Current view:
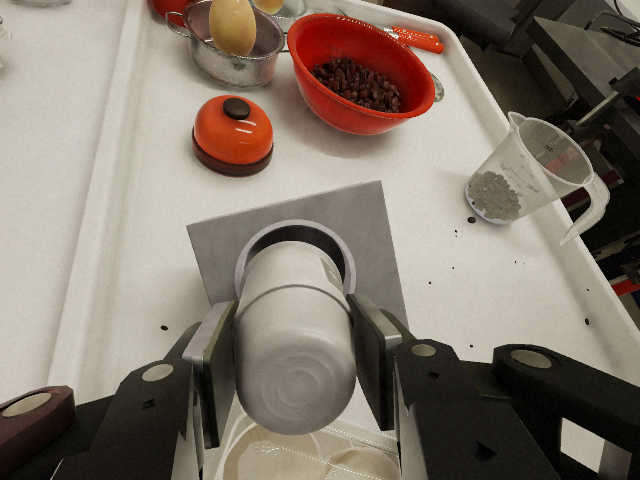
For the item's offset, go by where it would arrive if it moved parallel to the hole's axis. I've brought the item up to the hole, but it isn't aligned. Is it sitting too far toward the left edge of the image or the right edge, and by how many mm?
The left edge, 2.7 mm
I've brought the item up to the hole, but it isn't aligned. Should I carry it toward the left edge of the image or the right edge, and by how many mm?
The right edge, 2.7 mm
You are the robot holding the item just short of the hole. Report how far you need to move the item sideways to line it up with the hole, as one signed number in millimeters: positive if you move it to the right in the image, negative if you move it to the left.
+2.7 mm
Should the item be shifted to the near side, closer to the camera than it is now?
Yes
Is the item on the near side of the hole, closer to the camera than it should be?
No
